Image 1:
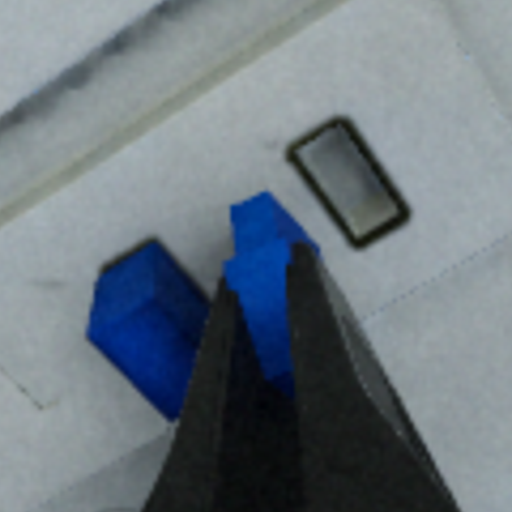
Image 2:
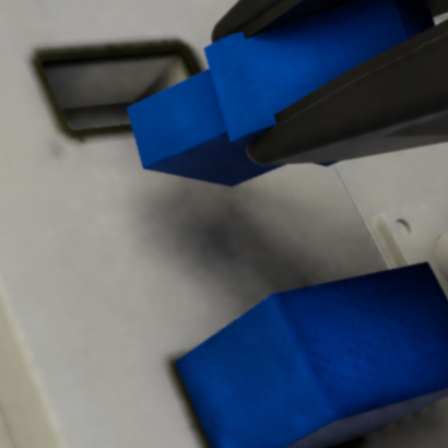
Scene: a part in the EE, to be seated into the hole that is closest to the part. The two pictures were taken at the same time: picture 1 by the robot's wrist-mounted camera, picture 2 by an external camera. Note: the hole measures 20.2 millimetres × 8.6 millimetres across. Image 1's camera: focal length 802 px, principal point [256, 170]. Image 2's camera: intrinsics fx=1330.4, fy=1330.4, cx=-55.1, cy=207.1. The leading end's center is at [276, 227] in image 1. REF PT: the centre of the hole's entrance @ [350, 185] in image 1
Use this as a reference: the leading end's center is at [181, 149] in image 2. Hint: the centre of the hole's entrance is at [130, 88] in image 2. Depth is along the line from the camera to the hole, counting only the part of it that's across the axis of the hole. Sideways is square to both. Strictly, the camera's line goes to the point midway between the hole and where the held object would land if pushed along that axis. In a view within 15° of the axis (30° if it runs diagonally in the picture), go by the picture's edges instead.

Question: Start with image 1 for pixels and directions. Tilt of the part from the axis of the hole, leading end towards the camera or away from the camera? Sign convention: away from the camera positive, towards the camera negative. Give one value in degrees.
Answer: -23.4
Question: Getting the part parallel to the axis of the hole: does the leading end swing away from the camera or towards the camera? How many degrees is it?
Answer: Away, 23.4°
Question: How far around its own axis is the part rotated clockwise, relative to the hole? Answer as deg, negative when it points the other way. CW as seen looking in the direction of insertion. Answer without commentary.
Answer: 2.7
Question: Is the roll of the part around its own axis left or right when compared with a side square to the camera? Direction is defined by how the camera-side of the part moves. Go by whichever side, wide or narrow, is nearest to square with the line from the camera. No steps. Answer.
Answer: Left
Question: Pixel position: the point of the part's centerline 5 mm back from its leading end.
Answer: [281, 254]
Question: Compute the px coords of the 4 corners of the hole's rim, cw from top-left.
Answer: [293, 152], [340, 122], [403, 216], [358, 243]
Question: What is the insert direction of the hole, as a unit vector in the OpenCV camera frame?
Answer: [-0.08, -0.43, 0.90]
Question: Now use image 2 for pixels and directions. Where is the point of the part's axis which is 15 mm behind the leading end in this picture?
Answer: [316, 88]
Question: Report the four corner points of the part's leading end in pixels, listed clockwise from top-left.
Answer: [124, 107], [216, 130], [233, 187], [142, 169]
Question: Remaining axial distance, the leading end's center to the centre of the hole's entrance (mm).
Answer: 7.9 mm
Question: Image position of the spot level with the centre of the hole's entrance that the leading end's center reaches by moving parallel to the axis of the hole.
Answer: [140, 188]
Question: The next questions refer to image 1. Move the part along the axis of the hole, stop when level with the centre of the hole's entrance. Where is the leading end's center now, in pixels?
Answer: [271, 203]
